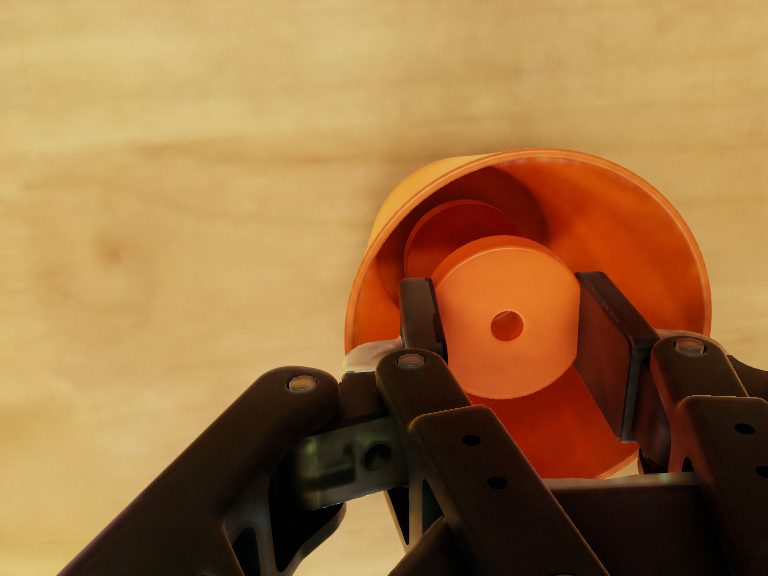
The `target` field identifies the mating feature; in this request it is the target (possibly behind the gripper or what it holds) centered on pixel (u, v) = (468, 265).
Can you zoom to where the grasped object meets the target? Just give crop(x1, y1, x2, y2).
crop(320, 130, 640, 450)
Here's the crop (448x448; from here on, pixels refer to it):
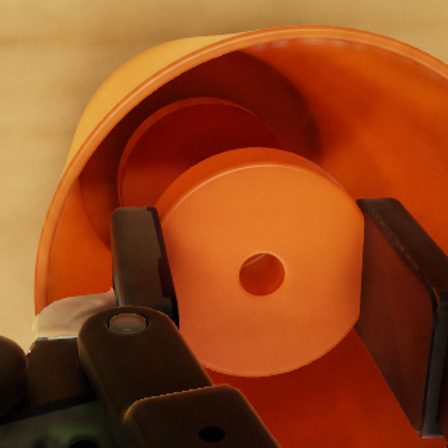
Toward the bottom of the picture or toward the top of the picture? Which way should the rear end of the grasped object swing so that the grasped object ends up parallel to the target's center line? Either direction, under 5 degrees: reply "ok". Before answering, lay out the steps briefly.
Leading end at x=249, y=252
10 mm back along its center line: x=261, y=274
If it were straight, that would be at x=263, y=271
The difference has a component of 3.0 px toward the bottom of the picture
At about 5.98 px/mm, that's 3.0 / 5.98 = 0.5 mm
Its rear end leans asin(0.5 / 10) = 3° that way, so its leading end points toward the top of the picture
Final answer: ok
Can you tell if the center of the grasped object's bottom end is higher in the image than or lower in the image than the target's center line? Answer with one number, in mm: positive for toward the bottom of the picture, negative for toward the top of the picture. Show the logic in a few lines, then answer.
Leading end at x=249, y=252, target at x=207, y=190
Gap along the axis ≈ 47.4 mm
Pushed straight on, it lands at x=200, y=185
Its miss has a component of 4.6 px toward the top of the picture
Scale that way ≈ 4.57 px/mm
Offset = 4.6 / 4.57 = 1.0 mm
Final answer: -1.0
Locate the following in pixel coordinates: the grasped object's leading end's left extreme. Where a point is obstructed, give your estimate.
x=139, y=253
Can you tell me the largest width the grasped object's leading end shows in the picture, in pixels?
222
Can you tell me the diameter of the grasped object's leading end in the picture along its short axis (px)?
202
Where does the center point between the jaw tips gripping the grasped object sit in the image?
x=251, y=254
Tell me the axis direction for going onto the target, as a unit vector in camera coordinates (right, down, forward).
[-0.07, -0.27, 0.96]
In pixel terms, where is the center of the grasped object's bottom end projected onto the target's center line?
x=257, y=257
